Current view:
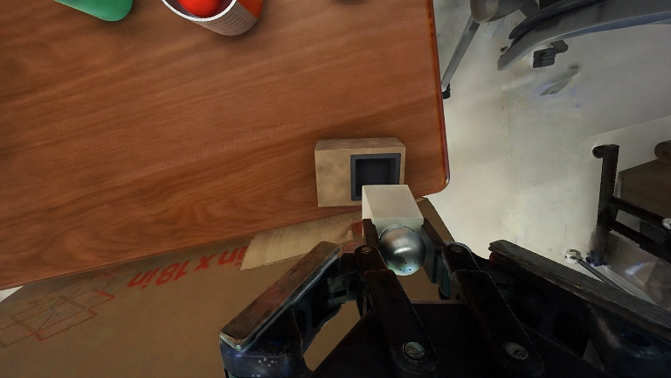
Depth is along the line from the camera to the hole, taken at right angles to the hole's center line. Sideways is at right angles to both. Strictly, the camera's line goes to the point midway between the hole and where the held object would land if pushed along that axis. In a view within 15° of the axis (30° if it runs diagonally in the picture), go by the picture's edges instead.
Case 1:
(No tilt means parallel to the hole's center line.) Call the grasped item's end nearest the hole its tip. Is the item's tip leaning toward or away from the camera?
It's leaning away from the camera.

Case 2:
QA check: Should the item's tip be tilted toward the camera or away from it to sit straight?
The tip should be tilted 4° toward the camera.

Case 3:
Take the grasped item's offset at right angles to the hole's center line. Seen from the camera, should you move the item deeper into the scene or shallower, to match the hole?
Shallower
